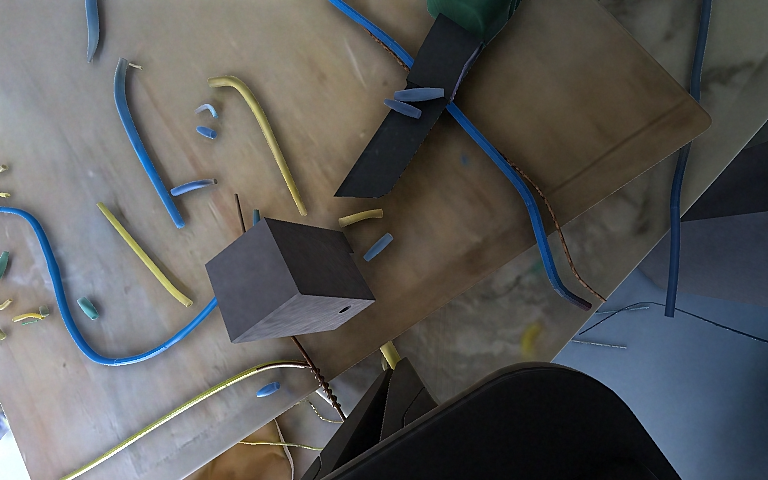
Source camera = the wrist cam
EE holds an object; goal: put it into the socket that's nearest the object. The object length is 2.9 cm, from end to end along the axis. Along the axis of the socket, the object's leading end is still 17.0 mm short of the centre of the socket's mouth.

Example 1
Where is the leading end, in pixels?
x=385, y=344
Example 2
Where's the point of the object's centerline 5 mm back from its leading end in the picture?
x=392, y=357
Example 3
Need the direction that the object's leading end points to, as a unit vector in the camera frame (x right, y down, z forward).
[-0.51, -0.77, 0.38]
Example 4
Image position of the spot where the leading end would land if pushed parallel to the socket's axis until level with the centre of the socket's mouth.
x=361, y=301
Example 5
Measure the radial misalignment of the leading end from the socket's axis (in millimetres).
6.9
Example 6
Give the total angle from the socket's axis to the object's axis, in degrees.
1
